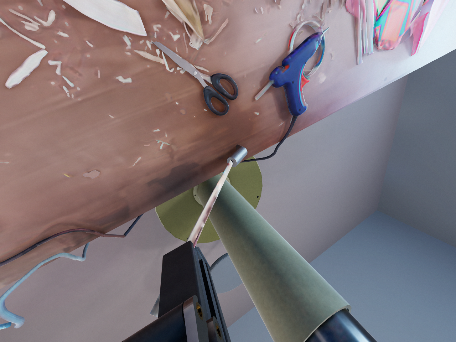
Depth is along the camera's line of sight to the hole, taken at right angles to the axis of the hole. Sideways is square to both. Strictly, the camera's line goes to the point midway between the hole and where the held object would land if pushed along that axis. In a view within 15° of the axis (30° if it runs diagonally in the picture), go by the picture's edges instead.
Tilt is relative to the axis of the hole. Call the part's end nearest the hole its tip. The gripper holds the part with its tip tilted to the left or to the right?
The tip is tilted to the left.
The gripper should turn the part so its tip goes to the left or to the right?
So the tip goes to the right.
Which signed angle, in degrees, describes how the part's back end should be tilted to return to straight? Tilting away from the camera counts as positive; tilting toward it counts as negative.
+15.9°
